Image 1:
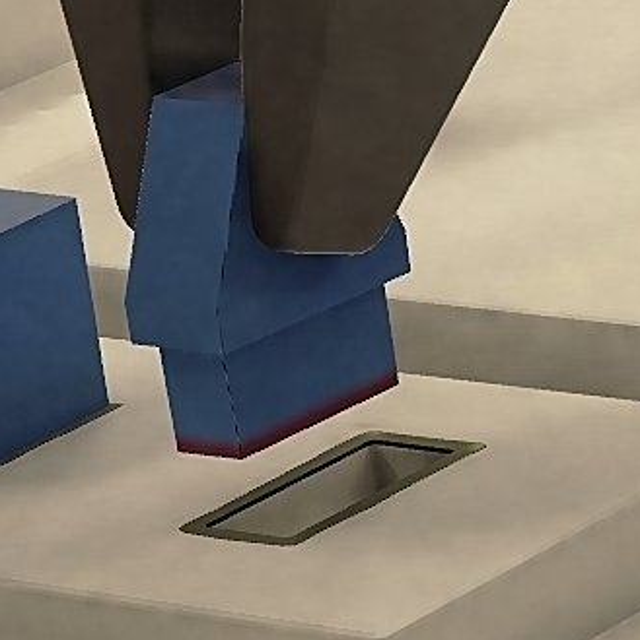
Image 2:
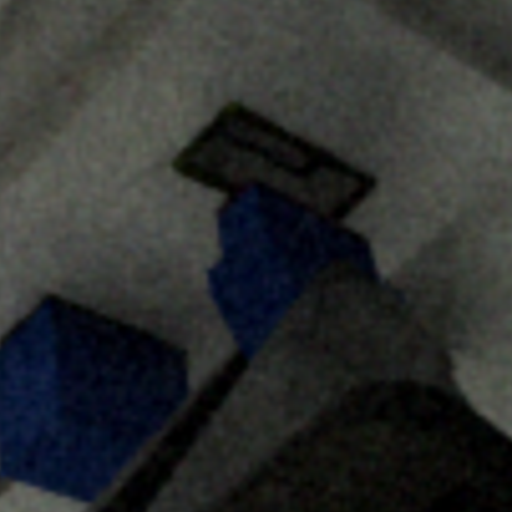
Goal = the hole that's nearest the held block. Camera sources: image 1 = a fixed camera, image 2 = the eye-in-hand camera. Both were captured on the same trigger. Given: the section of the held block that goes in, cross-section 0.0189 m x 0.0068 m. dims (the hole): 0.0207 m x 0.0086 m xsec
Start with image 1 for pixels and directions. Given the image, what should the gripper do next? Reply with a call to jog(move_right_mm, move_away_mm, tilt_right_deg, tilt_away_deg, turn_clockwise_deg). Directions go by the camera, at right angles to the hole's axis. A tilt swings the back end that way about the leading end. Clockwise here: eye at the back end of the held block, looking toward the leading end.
jog(2.5, 0.7, 1, -1, -1)
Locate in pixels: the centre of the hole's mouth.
[330, 487]
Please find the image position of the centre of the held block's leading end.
[288, 419]
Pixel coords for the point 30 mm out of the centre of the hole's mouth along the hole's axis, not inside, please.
[279, 107]
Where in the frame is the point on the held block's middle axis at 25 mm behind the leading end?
[241, 100]
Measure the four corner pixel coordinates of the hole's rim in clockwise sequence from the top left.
[200, 526], [371, 438], [458, 449], [288, 538]
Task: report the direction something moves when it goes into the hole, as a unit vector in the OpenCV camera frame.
[0.12, 0.96, 0.26]
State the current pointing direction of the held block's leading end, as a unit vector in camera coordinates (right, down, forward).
[0.13, 0.96, 0.24]
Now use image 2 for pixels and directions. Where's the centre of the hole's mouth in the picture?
[277, 174]
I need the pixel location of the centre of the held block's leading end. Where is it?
[292, 224]
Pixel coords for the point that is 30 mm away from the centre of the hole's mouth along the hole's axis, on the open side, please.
[329, 372]
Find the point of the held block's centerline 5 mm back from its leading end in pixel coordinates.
[300, 256]
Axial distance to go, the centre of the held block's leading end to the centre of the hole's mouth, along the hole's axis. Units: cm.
0.61 cm
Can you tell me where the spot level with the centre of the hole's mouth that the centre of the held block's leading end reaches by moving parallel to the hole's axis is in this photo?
[283, 188]
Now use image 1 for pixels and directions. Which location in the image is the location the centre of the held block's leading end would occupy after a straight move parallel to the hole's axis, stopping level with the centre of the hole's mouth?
[298, 495]
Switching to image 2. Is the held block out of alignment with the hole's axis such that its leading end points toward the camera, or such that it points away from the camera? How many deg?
0°
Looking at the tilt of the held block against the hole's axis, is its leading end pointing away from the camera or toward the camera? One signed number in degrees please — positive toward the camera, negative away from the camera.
0
